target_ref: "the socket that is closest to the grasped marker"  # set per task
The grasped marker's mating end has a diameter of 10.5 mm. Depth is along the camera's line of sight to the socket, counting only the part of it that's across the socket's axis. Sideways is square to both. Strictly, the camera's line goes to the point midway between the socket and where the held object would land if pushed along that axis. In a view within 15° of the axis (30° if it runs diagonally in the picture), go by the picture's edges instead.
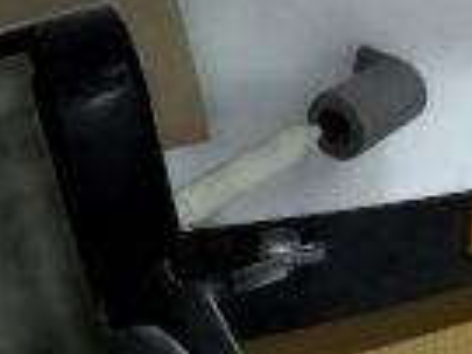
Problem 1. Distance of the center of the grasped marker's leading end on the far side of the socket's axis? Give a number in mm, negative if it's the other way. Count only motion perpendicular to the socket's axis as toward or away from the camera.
2.1
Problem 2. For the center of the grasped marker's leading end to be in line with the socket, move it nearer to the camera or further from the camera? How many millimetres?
2.1 mm nearer
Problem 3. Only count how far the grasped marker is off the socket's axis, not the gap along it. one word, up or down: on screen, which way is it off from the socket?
up
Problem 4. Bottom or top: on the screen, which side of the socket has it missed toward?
top
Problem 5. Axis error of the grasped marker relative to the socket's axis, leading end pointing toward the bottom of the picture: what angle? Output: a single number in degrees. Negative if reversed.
-0.6
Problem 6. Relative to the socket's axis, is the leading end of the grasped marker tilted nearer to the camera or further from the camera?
Nearer
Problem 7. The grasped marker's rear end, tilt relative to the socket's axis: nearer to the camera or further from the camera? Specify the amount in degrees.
3.9 degrees further
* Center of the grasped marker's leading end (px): (318, 129)
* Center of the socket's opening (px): (334, 127)
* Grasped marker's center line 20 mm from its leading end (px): (270, 157)
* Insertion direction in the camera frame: [0.71, -0.33, 0.62]
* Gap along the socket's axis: 4.3 mm
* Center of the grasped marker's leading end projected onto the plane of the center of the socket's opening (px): (327, 124)
